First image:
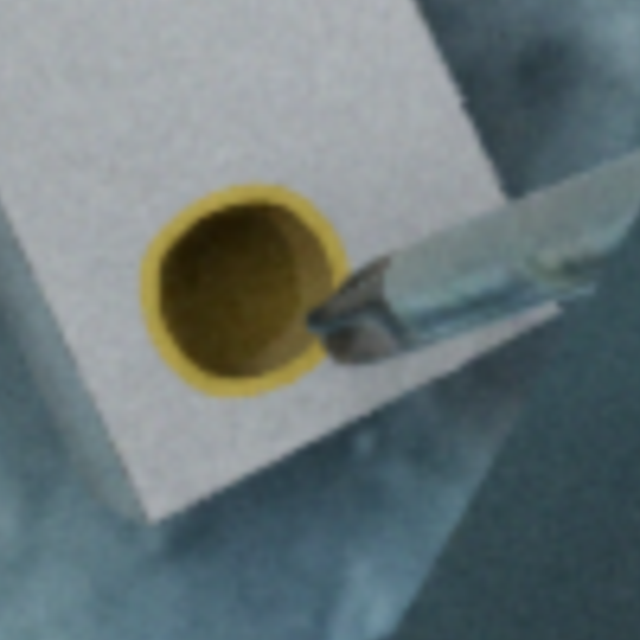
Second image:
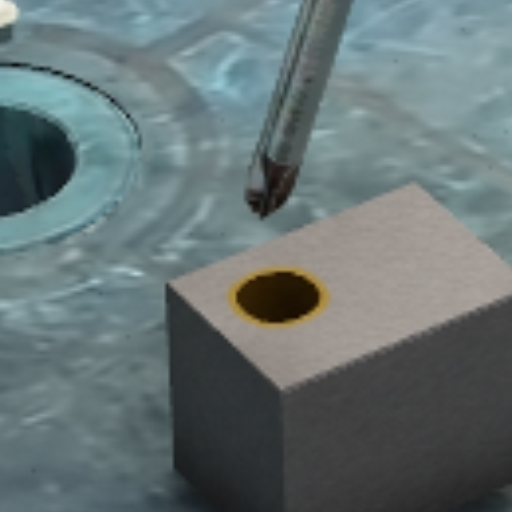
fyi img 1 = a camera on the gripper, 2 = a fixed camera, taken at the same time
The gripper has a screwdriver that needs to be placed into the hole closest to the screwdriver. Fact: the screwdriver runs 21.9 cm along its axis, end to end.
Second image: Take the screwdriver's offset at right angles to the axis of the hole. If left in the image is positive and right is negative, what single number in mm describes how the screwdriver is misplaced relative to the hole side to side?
+1.8 mm

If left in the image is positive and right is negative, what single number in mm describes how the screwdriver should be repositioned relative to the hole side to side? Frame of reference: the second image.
-1.8 mm

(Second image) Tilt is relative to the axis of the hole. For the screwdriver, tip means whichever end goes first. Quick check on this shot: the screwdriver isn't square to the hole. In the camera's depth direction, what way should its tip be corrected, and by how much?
Toward the camera, 16°

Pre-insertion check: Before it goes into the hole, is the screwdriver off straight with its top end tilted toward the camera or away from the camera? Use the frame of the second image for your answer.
Its top end is tilted 16° toward the camera.

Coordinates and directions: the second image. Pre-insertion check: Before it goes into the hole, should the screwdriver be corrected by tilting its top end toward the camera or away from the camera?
Its top end should be tilted 16° away from the camera.

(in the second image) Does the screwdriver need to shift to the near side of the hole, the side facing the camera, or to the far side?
far

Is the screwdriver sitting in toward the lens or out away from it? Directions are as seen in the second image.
in

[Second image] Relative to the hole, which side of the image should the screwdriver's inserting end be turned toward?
Right

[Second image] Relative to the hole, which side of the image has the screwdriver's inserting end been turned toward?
Left

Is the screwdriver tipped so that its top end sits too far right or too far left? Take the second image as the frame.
right
